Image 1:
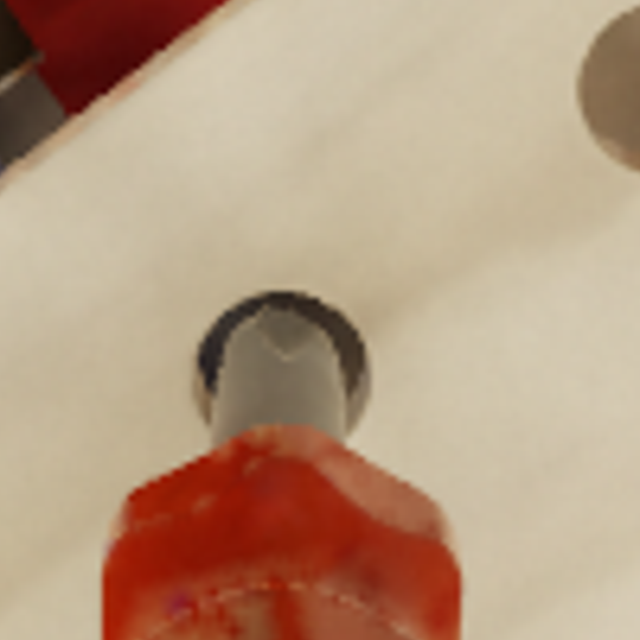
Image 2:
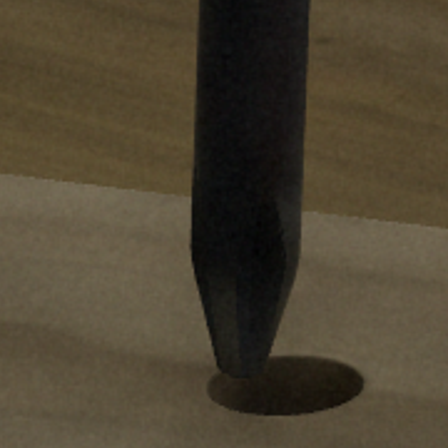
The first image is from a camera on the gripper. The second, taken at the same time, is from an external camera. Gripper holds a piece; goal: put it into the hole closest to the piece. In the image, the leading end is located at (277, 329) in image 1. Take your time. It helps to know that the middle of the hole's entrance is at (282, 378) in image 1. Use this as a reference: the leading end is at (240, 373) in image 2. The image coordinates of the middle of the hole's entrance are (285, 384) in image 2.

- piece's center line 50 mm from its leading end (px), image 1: (279, 582)
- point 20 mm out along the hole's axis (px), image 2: (276, 186)
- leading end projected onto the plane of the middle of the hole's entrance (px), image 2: (241, 396)
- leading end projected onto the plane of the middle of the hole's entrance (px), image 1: (277, 321)
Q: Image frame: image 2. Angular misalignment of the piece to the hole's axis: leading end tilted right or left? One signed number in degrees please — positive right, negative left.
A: -5
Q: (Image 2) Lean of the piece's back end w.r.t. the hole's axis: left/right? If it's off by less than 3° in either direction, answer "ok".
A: right
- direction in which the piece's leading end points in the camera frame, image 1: [-0.01, -0.13, 0.99]
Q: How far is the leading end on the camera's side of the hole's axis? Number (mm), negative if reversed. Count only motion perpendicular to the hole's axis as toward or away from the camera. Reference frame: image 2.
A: 2.5
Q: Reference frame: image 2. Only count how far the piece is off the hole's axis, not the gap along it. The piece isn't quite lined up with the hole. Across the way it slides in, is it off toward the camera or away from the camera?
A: toward
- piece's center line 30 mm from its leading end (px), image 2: (251, 68)
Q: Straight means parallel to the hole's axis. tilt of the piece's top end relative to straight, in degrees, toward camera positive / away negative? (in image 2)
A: -2°
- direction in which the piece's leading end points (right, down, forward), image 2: [-0.03, 0.93, 0.36]
